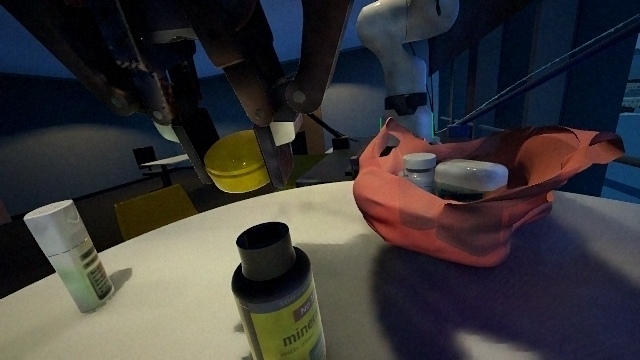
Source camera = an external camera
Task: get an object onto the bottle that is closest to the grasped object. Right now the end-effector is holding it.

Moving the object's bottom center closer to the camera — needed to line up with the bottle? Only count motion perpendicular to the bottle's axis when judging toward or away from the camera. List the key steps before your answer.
Bottom at (248, 168), bottle at (263, 234)
Gap along the axis ≈ 39.2 mm
Pushed straight on, it lands at (262, 227)
Its miss has a component of 6.9 px farther from the camera
Scale that way ≈ 0.72 px/mm
Offset = 6.9 / 0.72 = 9.6 mm
Final answer: Yes
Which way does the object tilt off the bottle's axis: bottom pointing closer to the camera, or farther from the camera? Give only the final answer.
Farther
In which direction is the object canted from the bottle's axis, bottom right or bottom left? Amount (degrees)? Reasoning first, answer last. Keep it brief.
Bottom at (248, 168)
10 mm back along its center line: (242, 154)
If it were straight, that would be at (244, 151)
The difference has a component of 2.5 px left
At about 1.83 px/mm, that's 2.5 / 1.83 = 1.4 mm
Its back end leans asin(1.4 / 10) = 8° that way, so its bottom points right
Final answer: 8 degrees right
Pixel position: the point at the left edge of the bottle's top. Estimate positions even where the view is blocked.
(235, 241)
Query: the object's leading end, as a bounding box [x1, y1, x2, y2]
[214, 148, 281, 193]
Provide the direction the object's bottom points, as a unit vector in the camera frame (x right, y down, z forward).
[0.11, 0.73, 0.68]
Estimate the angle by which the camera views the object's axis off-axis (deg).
55
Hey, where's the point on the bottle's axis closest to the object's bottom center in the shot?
(248, 171)
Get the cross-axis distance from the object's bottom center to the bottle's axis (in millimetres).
9.6
